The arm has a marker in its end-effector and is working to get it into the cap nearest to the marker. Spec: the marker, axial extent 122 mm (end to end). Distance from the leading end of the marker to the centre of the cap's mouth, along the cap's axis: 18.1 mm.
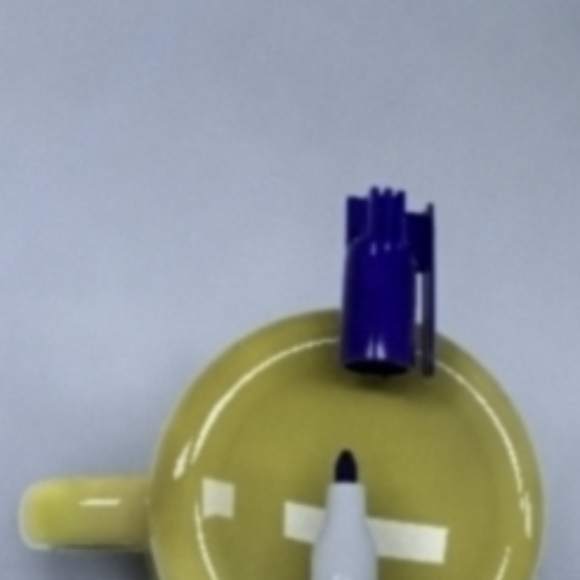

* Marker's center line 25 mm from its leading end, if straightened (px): (336, 577)
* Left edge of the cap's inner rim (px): (343, 366)
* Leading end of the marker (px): (346, 448)
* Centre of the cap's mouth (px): (376, 368)
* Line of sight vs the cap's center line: 76°
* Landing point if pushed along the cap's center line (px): (351, 358)
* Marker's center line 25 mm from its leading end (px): (344, 577)
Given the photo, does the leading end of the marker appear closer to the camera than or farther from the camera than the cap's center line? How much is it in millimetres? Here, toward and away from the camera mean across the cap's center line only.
Closer, 6.8 mm
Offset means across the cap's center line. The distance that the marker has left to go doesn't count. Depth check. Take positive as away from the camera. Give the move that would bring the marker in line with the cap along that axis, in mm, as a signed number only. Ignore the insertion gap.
+6.8
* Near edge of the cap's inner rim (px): (377, 360)
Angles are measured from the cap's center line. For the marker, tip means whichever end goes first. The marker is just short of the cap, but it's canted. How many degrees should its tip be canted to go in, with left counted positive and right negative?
-3°
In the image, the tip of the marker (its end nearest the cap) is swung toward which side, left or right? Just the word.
left
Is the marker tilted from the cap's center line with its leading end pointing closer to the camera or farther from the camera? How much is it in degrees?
Farther, 6°
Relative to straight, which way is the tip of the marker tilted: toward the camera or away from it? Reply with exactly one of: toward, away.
away
